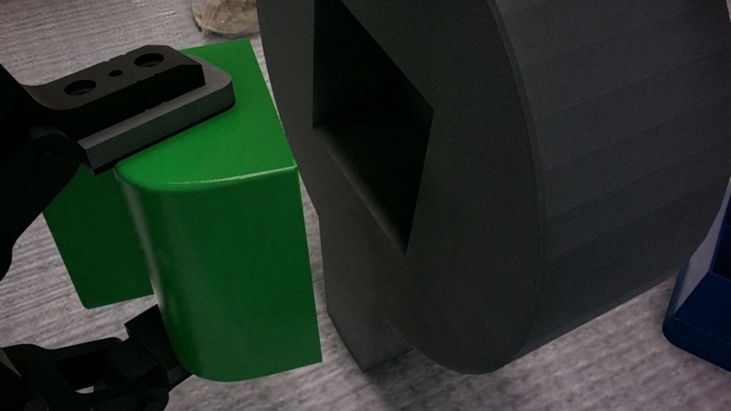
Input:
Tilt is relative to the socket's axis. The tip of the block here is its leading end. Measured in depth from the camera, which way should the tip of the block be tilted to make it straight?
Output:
Away from the camera
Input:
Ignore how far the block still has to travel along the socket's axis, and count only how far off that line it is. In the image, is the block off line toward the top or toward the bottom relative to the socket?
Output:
Toward the bottom
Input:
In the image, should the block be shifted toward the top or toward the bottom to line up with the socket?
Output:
Toward the top
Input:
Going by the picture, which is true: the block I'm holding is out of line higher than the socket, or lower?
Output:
lower
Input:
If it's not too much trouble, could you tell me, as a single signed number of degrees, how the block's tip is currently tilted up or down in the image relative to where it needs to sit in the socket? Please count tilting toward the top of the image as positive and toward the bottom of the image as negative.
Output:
-7.8°
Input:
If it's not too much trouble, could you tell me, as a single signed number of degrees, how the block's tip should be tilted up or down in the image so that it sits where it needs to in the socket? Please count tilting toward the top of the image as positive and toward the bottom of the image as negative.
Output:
+7.8°
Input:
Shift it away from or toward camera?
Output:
Away
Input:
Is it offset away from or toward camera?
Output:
Toward
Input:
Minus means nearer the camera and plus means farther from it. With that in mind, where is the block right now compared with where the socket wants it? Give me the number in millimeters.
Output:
-16.1 mm
